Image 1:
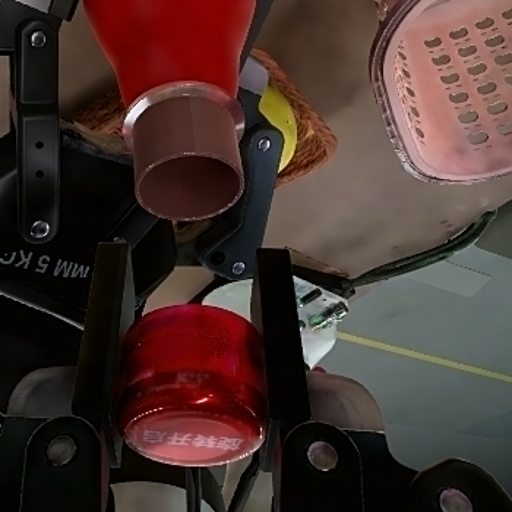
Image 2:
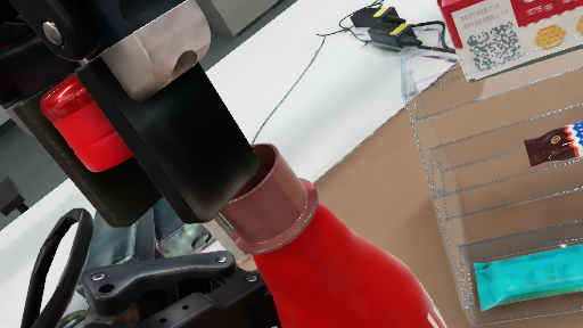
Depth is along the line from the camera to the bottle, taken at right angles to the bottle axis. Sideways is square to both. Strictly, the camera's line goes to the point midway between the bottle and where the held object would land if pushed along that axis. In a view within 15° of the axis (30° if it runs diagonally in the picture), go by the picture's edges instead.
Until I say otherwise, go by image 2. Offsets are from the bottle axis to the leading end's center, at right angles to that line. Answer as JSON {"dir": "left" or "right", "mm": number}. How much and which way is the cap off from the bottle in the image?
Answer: {"dir": "left", "mm": 14}

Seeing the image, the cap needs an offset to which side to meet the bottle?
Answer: The right

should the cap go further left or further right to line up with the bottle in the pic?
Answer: further right

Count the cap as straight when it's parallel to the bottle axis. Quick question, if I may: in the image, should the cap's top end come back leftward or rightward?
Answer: It should come back 4° leftward.

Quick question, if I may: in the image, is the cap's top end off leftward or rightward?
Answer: It is off 4° rightward.

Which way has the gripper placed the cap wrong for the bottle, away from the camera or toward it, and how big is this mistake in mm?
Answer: Toward the camera, 6 mm.

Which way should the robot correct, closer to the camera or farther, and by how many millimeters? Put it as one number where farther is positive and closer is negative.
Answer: +6 mm

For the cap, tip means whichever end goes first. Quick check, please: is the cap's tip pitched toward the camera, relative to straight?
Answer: Yes
